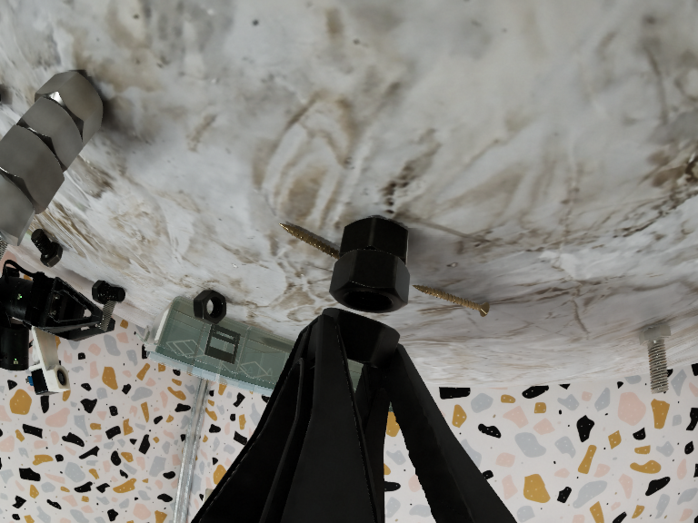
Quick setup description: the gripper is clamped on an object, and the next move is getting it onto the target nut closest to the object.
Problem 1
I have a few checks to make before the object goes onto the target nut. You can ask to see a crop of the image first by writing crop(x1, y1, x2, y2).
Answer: crop(300, 260, 440, 400)
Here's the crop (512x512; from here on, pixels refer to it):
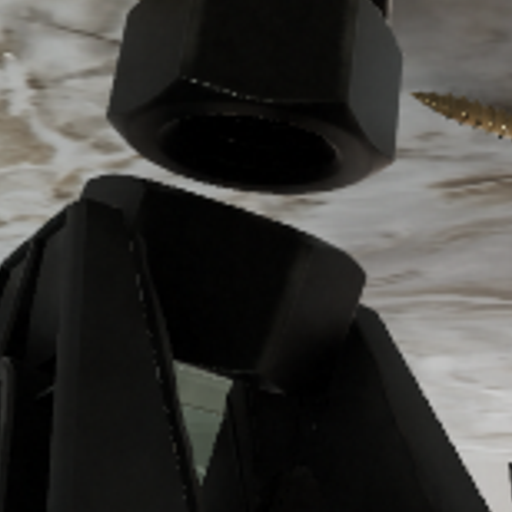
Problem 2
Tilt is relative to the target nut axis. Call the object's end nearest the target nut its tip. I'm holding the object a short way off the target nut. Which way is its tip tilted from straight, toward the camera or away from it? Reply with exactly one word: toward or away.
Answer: toward
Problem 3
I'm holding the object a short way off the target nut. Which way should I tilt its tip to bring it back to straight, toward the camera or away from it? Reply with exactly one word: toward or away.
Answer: away
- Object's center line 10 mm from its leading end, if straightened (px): [211, 336]
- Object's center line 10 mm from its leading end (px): [188, 333]
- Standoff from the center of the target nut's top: 5 mm
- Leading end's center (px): [230, 216]
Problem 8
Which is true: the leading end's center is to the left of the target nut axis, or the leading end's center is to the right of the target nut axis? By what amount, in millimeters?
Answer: Left, 1 mm
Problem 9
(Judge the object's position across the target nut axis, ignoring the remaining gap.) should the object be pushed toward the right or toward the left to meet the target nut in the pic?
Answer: toward the right
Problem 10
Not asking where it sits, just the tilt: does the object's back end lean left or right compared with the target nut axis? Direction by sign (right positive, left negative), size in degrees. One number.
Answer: -11
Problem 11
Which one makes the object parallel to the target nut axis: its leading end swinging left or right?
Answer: Left
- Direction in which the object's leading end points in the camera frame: [0.34, -0.91, 0.25]
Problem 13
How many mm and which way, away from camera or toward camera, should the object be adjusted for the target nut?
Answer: 2 mm toward the camera.
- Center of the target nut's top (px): [248, 153]
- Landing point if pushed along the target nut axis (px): [239, 159]
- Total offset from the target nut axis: 2 mm
